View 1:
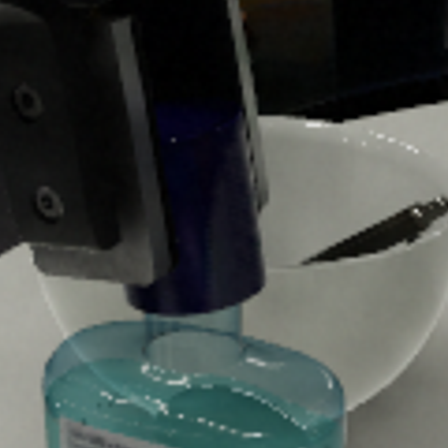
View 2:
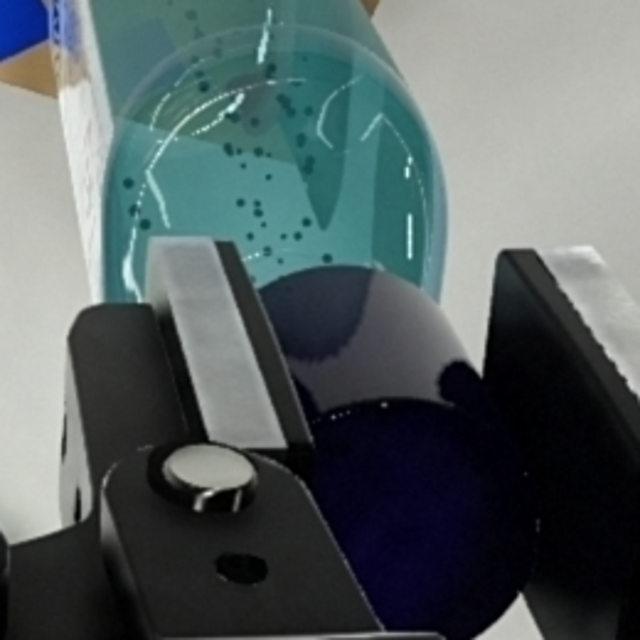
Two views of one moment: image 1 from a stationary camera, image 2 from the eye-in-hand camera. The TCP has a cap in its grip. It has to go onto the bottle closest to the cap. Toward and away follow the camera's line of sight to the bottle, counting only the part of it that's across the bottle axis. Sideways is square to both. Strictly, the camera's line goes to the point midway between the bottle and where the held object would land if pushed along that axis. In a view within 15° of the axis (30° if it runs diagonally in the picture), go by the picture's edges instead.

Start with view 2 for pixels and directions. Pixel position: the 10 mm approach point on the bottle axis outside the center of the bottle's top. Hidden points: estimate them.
[308, 394]

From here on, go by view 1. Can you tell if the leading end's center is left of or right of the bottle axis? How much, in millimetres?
right, 0.5 mm

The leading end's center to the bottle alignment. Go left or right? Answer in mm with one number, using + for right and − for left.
-0.5

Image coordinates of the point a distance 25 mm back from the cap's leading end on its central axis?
[166, 127]

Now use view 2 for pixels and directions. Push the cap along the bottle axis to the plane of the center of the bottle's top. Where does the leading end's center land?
[311, 328]

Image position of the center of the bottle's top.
[288, 334]

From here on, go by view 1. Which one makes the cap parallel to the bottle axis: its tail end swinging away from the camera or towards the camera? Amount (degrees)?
towards, 2°

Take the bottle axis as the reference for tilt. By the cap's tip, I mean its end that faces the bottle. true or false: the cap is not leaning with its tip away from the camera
true

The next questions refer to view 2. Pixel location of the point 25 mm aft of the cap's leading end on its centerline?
[382, 532]

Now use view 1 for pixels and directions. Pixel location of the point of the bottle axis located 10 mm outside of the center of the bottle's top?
[192, 289]

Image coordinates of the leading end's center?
[196, 287]

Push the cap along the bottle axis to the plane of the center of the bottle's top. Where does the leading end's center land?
[198, 344]

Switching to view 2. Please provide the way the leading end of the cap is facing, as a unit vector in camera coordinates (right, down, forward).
[0.04, -0.42, 0.91]

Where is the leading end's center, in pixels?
[330, 385]

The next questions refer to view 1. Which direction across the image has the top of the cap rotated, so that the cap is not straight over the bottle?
Left

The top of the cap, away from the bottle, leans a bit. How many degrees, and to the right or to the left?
7° to the left

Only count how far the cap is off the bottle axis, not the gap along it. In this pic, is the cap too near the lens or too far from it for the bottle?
Too far

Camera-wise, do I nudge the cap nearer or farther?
nearer

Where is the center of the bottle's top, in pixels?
[195, 350]
